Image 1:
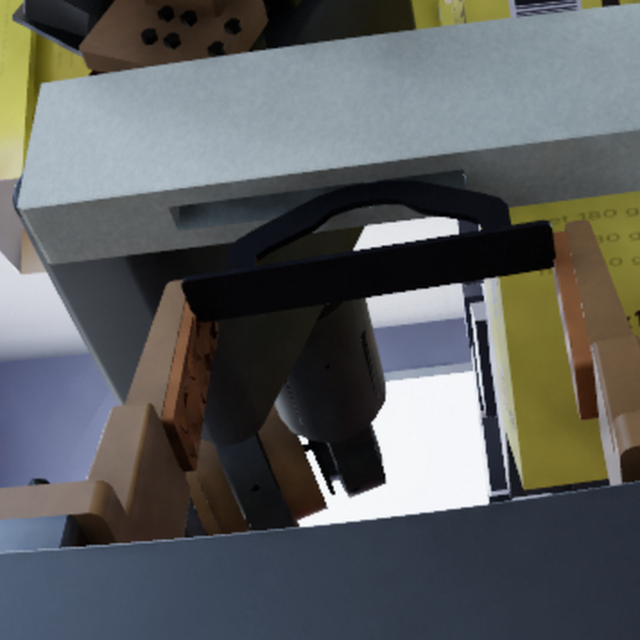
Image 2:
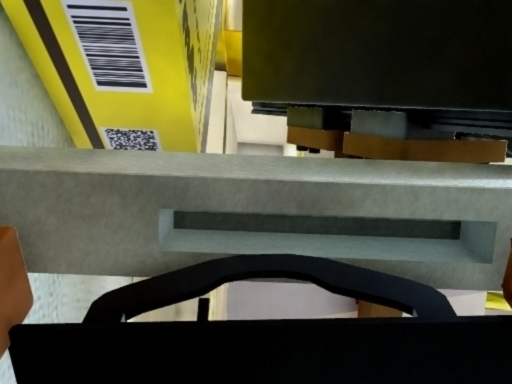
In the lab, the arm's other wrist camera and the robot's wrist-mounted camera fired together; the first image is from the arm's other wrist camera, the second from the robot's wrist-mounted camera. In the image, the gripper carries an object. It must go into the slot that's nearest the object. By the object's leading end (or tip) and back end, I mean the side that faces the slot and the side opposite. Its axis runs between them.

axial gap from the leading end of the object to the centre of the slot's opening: 0.001 m
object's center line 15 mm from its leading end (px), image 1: (367, 238)
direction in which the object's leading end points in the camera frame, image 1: [-0.04, -0.61, 0.79]
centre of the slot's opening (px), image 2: (326, 236)
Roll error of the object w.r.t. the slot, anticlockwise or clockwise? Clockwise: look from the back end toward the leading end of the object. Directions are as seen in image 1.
anticlockwise
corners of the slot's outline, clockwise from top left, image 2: (158, 208), (497, 221), (492, 263), (158, 250)
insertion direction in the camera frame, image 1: [-0.08, -0.76, 0.65]
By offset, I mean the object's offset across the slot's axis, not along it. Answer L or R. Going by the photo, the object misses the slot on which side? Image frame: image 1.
R
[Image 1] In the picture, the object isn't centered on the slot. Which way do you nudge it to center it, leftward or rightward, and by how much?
Leftward, 9 mm
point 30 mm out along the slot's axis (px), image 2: (359, 308)
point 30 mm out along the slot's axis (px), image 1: (321, 334)
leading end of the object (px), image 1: (366, 186)
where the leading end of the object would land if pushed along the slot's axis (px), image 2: (266, 255)
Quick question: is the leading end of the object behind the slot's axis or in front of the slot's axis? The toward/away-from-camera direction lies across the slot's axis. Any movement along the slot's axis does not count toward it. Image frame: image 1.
in front
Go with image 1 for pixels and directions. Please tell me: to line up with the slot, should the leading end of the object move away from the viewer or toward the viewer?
away
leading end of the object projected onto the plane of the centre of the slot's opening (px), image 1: (366, 181)
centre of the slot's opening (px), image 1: (317, 200)
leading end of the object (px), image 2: (266, 257)
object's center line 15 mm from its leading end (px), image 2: (268, 311)
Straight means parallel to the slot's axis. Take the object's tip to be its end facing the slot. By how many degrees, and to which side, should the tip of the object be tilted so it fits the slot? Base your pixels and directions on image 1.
2.4° to the left
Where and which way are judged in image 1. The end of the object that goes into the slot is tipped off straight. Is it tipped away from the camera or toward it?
away
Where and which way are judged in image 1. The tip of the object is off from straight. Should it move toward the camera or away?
toward
